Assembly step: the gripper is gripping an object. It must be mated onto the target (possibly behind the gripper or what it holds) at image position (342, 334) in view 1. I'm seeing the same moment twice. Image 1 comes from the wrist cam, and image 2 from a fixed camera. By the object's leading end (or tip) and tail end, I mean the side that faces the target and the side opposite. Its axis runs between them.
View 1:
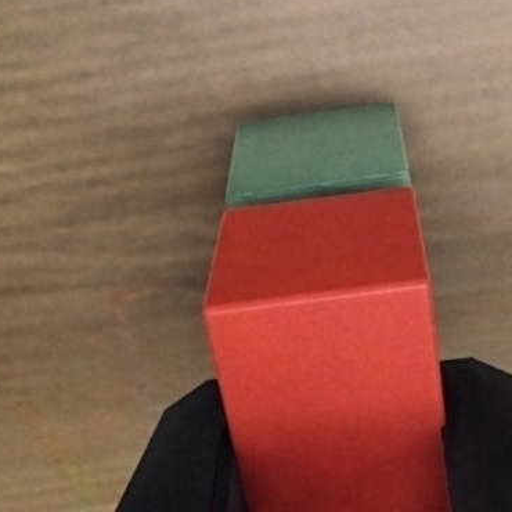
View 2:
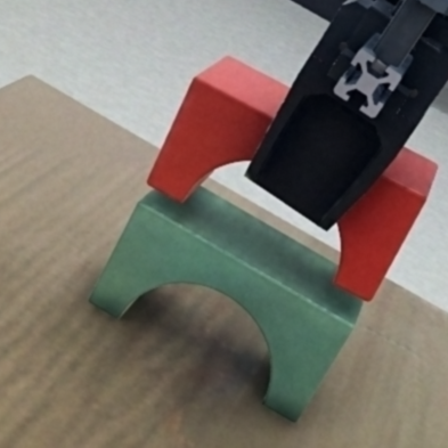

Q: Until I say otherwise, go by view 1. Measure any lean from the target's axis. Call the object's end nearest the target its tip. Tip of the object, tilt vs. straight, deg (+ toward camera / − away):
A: -2°
